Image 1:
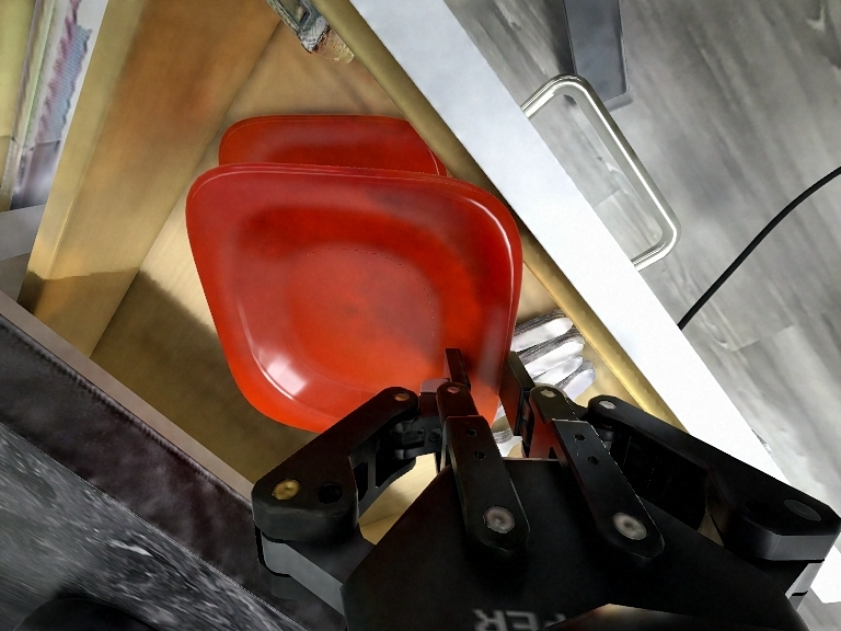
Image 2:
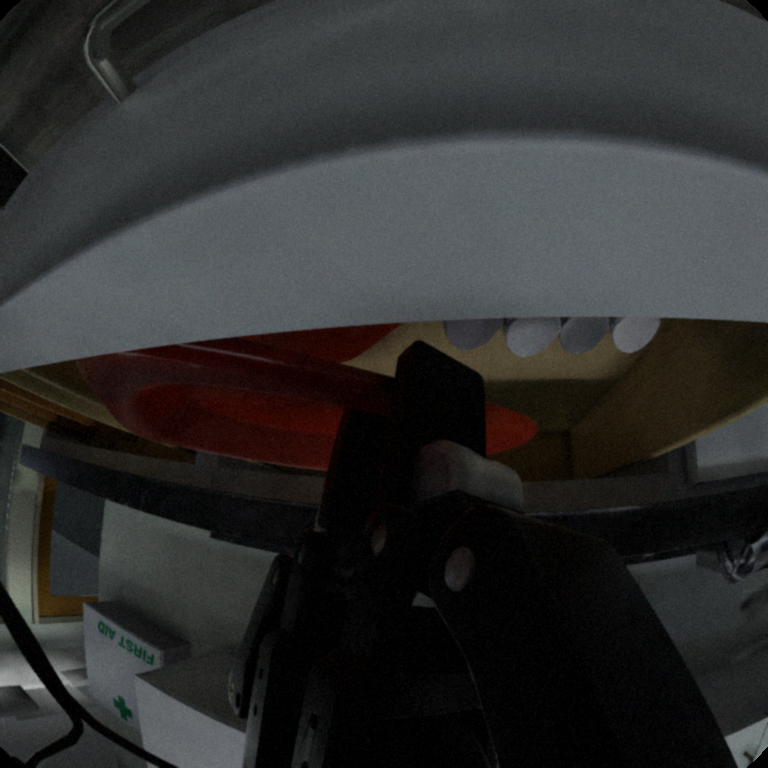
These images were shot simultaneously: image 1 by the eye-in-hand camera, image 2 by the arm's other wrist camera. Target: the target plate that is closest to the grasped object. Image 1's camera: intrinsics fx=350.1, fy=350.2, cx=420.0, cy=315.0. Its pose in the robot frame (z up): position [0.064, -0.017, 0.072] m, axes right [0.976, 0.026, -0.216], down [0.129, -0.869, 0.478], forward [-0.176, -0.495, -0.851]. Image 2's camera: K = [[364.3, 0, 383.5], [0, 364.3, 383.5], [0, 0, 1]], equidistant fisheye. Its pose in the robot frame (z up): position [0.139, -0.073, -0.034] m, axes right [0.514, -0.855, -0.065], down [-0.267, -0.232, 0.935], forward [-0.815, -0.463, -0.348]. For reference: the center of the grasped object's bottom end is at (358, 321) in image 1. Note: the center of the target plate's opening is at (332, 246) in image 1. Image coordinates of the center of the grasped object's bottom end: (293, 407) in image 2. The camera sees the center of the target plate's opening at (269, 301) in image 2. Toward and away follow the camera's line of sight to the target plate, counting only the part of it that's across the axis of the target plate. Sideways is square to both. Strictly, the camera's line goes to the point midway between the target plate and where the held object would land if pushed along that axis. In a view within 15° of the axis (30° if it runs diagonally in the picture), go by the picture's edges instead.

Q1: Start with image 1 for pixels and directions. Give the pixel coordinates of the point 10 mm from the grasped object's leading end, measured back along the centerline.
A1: (351, 332)
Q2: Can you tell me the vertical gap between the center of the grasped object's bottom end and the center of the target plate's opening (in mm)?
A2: 71.0
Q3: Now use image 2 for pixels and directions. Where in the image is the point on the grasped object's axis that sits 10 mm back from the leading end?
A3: (290, 431)
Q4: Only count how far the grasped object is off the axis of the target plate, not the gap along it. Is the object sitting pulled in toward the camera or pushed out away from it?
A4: Pulled in toward the camera, 42.9 mm.
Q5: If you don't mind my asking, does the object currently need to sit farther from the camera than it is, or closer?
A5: farther
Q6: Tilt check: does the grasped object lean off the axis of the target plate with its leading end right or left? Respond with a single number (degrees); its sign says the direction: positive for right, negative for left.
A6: -1.4
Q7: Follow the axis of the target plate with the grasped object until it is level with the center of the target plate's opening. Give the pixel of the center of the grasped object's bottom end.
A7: (318, 265)
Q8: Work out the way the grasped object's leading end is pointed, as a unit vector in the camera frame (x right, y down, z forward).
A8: [0.04, -0.94, 0.35]
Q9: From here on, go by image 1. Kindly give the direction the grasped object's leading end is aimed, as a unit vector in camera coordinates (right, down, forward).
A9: [0.20, -0.50, 0.84]
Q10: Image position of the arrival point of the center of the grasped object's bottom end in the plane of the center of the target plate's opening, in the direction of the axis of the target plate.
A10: (396, 270)
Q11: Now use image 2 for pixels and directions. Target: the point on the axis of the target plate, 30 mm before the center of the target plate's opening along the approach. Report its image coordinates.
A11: (258, 347)
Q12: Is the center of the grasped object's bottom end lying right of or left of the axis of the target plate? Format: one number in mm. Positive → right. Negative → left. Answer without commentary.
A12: 20.9
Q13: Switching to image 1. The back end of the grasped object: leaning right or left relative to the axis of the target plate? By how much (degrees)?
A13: 0.7 deg right
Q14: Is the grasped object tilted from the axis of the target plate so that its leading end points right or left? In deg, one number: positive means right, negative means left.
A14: -0.7
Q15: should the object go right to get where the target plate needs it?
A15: no
